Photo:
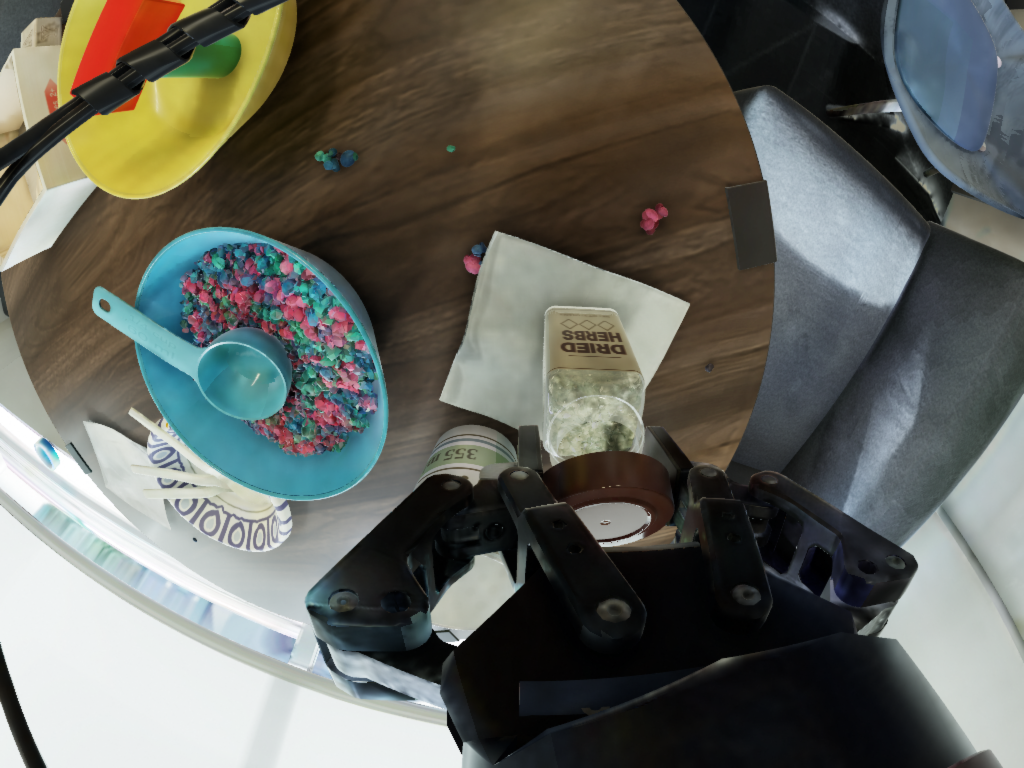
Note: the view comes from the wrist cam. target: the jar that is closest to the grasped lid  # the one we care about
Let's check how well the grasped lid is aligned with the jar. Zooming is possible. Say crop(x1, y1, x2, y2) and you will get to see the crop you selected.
crop(500, 320, 740, 560)
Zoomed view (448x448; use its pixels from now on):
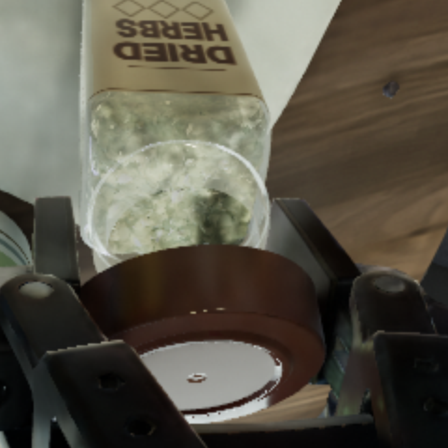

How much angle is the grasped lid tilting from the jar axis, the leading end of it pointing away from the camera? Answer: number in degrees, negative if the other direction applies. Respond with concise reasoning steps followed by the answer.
Leading end at (190, 315)
10 mm back along its center line: (196, 365)
If it were straight, that would be at (196, 356)
The difference has a component of 10.3 px further from the camera
At about 3.89 px/mm, that's 10.3 / 3.89 = 2.6 mm
Its tail end leans asin(2.6 / 10) = 15° that way, so its leading end points nearer to the camera
So: -15

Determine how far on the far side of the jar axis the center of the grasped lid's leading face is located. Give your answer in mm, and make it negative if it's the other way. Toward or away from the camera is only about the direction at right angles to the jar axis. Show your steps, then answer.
Leading end at (190, 315), jar at (184, 248)
Gap along the axis ≈ 26.4 mm
Pushed straight on, it lands at (177, 223)
Its miss has a component of 26.1 px nearer to the camera
Scale that way ≈ 3.76 px/mm
Offset = 26.1 / 3.76 = 6.9 mm
So: -6.9
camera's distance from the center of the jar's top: 17.3 cm
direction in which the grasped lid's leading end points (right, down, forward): [0.02, -0.72, 0.69]
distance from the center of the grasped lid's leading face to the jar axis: 6.9 mm
